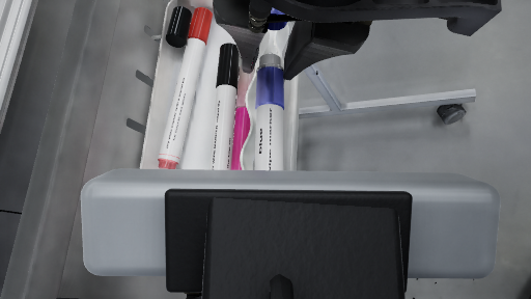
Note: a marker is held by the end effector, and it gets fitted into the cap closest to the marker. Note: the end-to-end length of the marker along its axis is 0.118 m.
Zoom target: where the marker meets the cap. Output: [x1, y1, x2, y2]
[180, 0, 340, 160]
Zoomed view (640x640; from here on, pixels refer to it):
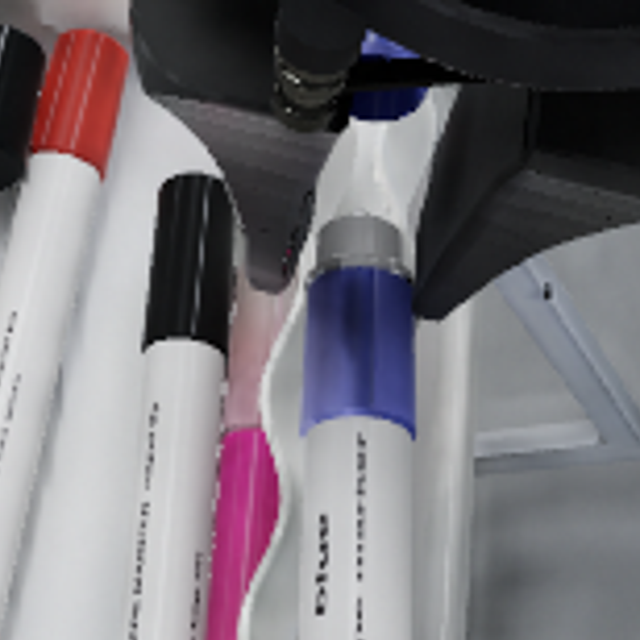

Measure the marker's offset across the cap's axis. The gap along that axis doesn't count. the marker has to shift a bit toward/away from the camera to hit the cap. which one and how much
toward, 3.1 mm

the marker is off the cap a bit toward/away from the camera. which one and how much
away, 3.1 mm

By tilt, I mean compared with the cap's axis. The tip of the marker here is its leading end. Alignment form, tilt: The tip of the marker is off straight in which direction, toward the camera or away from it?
The tip is off straight by 6.8° toward the camera.

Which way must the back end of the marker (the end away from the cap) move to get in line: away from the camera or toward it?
Toward it

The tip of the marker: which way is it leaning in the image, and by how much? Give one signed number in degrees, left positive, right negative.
5.1°

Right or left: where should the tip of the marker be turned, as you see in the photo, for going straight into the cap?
right
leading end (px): [359, 210]
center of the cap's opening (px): [373, 89]
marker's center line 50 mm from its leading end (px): [355, 508]
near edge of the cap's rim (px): [377, 54]
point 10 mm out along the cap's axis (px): [368, 137]
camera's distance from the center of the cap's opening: 25.6 cm
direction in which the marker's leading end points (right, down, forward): [0.02, -0.95, 0.30]

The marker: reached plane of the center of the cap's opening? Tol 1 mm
no
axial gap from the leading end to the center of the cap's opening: 2.20 cm
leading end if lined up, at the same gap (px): [361, 197]
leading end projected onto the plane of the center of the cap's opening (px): [372, 103]
